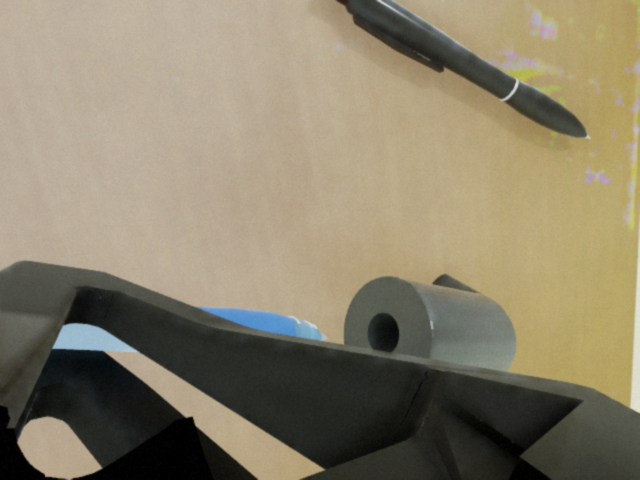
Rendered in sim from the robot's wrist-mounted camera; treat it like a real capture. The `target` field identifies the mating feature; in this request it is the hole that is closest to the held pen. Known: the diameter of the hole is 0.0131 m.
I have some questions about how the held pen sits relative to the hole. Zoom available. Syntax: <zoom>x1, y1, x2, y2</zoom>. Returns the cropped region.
<zoom>250, 250, 400, 400</zoom>
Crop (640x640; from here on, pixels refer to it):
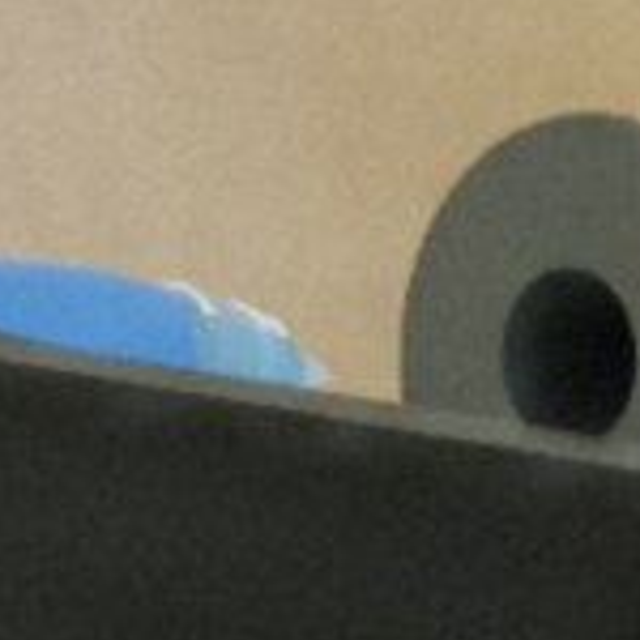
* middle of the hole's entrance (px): (566, 356)
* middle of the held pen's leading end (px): (325, 373)
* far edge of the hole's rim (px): (501, 353)
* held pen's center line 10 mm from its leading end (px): (231, 369)
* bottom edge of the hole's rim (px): (566, 448)
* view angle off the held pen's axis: 38°
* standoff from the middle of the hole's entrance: 18.6 mm
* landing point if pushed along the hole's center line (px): (506, 380)
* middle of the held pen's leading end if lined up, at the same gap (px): (385, 346)

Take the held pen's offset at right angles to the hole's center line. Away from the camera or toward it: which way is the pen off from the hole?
away

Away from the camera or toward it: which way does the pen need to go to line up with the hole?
toward

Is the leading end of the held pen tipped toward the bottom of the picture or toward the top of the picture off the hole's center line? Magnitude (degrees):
down, 1°

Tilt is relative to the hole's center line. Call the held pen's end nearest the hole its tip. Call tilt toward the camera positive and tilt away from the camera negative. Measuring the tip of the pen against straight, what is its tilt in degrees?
-10°

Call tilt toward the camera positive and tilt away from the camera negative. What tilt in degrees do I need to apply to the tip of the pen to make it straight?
+10°
